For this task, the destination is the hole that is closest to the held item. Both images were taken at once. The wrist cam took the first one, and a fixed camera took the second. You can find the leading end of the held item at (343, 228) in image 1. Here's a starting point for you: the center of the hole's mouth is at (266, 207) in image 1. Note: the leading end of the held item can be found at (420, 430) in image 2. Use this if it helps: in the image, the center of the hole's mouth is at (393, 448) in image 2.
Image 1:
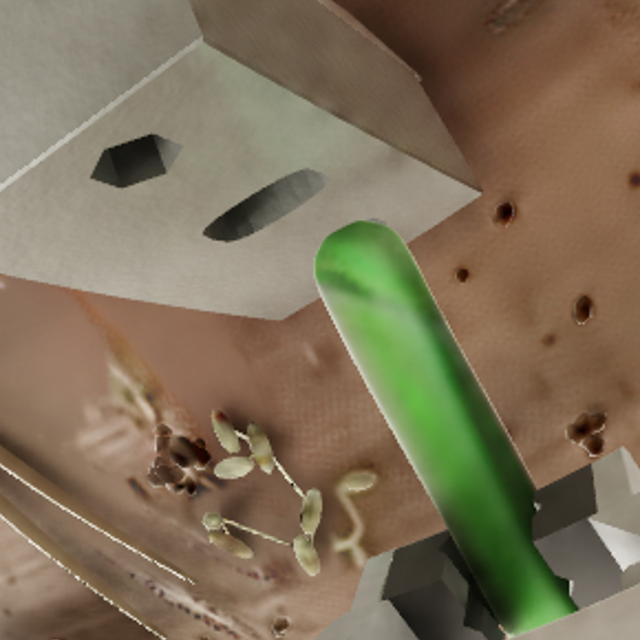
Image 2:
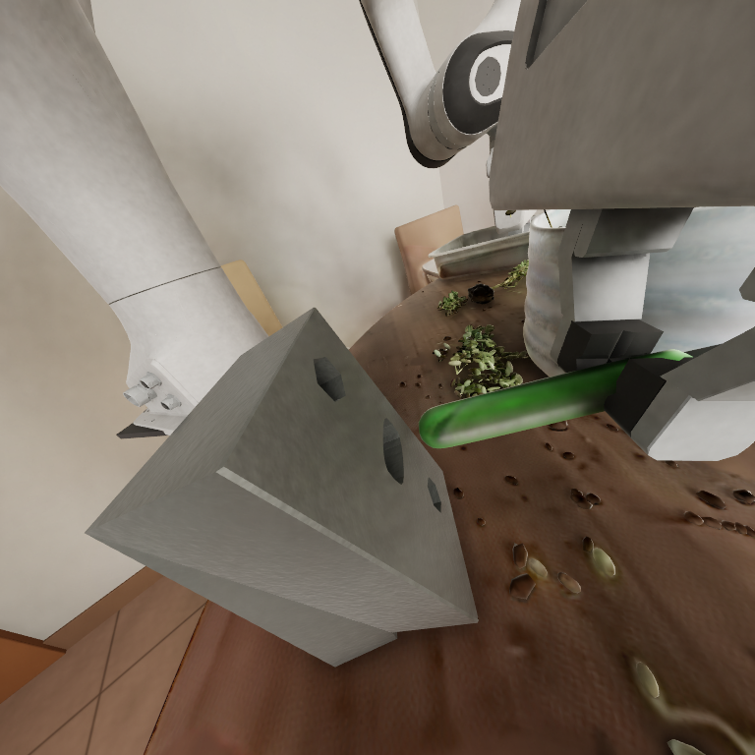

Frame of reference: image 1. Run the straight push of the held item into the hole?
No. Swing the held item's rear end 8° toward the camera, pivoting on its leading end. Shift the held item 9.5 mm left and 2.3 mm toward the camera. Then slide it straight in.
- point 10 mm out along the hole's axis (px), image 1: (291, 261)
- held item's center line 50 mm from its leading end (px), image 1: (490, 515)
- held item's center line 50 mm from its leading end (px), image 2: (591, 391)
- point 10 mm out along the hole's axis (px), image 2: (422, 437)
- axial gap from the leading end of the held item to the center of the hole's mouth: 7.8 mm
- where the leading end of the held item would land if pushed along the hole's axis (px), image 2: (400, 438)
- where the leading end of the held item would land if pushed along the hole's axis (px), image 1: (323, 188)

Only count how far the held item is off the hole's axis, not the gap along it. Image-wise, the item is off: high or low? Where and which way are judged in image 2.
High

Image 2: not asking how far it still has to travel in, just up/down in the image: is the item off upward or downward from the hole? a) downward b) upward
b
